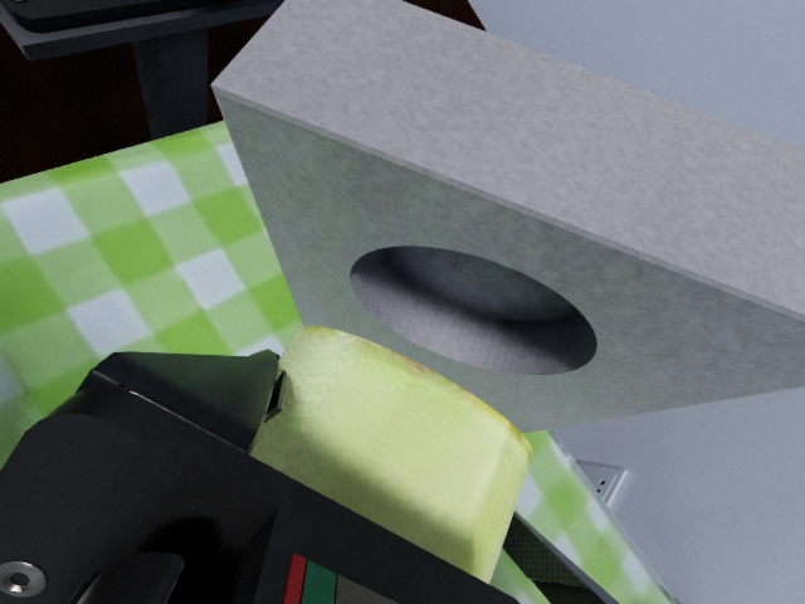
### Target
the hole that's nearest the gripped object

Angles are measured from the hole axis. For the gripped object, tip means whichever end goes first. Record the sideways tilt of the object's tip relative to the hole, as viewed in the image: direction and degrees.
Right, 6.3°
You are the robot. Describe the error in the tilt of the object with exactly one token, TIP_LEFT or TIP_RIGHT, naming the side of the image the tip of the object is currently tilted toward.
TIP_RIGHT
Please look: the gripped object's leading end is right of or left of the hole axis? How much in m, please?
Left, 0.009 m
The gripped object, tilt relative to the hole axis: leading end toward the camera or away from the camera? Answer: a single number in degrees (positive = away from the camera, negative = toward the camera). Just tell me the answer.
0.7
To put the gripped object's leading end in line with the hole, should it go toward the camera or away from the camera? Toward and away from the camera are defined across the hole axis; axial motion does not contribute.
Toward
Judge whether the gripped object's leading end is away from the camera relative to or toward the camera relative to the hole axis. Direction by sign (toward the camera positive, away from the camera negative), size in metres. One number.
-0.003
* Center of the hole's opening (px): (462, 322)
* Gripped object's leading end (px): (407, 396)
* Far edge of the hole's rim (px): (446, 357)
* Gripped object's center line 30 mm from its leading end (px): (362, 485)
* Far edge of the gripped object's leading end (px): (404, 415)
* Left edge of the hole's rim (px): (350, 282)
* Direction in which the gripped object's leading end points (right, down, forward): [0.46, -0.80, 0.39]
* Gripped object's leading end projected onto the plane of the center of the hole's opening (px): (437, 317)
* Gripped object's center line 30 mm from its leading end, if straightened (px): (372, 490)
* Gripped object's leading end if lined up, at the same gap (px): (434, 404)
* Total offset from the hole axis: 0.009 m
